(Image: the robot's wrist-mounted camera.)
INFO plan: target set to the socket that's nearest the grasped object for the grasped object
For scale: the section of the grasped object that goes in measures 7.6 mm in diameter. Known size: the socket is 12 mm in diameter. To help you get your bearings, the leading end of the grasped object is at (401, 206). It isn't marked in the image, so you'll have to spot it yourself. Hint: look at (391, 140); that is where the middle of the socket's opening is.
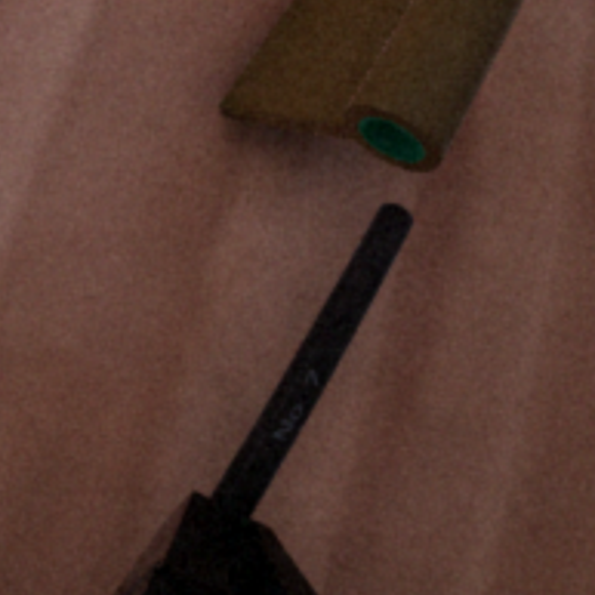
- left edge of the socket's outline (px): (362, 124)
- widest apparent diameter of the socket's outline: 65 px
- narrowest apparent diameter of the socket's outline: 28 px
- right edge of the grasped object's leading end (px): (417, 215)
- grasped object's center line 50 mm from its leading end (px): (267, 445)
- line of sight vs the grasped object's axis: 73°
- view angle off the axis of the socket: 65°
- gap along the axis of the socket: 8 mm
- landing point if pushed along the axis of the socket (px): (420, 172)
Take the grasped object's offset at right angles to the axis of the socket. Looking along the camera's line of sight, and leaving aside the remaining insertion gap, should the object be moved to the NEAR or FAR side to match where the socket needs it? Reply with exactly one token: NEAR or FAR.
NEAR
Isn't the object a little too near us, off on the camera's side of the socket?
No
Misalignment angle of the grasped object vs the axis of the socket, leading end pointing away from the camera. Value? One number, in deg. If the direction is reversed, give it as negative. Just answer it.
-4
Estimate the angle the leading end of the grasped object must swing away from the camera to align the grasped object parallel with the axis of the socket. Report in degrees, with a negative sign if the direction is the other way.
4
